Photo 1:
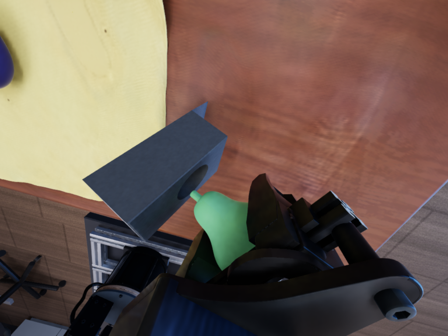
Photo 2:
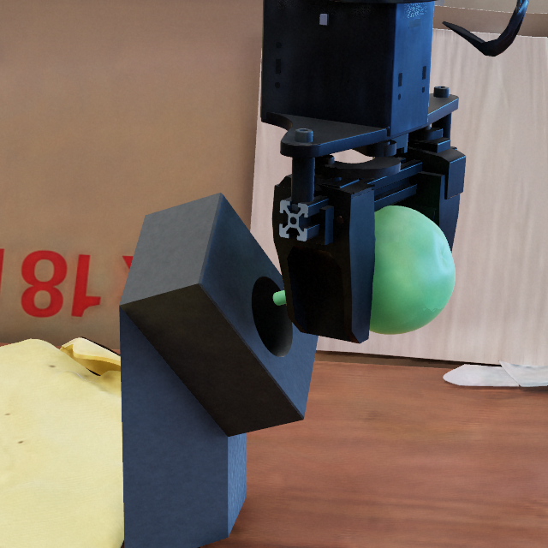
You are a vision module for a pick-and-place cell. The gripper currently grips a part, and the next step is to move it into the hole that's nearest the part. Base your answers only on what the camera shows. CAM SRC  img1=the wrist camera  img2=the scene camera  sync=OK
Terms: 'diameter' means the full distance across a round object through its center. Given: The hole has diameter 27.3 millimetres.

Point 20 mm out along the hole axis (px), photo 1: (218, 203)
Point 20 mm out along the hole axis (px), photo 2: (325, 302)
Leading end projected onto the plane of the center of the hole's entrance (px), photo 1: (186, 188)
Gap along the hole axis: 4 mm
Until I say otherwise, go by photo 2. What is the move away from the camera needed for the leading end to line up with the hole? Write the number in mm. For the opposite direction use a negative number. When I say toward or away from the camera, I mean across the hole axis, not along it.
3
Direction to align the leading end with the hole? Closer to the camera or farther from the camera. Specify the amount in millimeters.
Farther, 3 mm
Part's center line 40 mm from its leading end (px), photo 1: (246, 238)
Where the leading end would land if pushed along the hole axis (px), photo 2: (264, 302)
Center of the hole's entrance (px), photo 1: (193, 182)
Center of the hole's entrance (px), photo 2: (272, 316)
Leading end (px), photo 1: (191, 192)
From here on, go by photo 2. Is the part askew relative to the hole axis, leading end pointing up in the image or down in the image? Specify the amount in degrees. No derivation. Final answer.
Up, 1°
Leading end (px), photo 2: (275, 299)
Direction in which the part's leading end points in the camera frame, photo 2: [-0.87, 0.23, 0.44]
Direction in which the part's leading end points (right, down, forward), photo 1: [-0.78, -0.60, 0.19]
